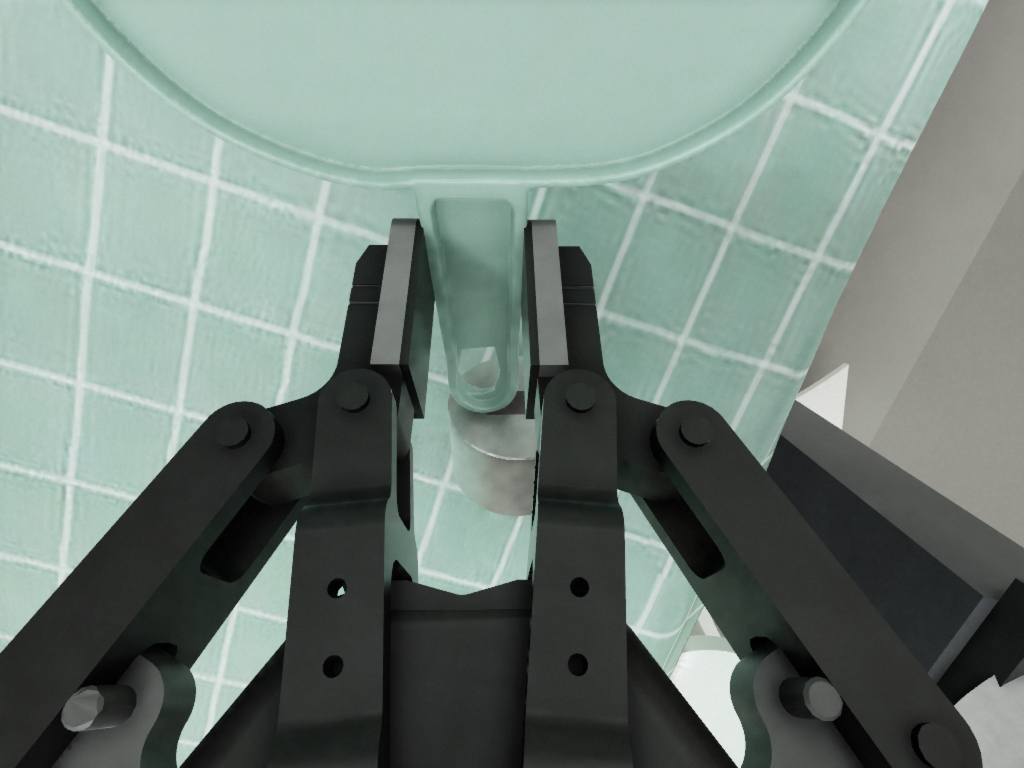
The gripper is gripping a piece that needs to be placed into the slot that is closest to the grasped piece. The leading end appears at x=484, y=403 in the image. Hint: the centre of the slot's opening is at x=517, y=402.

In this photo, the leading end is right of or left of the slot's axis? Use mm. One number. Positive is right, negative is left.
-10.5
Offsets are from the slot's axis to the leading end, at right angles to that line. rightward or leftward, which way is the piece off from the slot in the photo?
leftward
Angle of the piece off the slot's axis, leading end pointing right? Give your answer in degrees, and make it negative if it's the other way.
1
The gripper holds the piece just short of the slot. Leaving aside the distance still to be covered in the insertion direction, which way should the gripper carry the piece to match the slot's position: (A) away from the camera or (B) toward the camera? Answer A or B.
A
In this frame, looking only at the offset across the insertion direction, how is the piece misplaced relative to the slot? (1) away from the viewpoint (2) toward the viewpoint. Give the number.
2
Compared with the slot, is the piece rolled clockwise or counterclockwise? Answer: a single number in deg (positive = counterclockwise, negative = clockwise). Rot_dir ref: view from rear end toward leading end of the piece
-1
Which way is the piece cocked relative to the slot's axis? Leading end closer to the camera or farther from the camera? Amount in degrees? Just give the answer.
9° farther
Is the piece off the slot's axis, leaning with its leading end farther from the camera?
yes
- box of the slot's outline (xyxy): [483, 390, 553, 414]
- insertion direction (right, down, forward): [-0.03, 0.70, 0.72]
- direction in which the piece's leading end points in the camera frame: [-0.01, 0.58, 0.81]
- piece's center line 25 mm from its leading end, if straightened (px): x=483, y=343
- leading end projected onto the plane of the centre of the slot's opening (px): x=484, y=404
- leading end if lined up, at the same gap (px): x=517, y=401
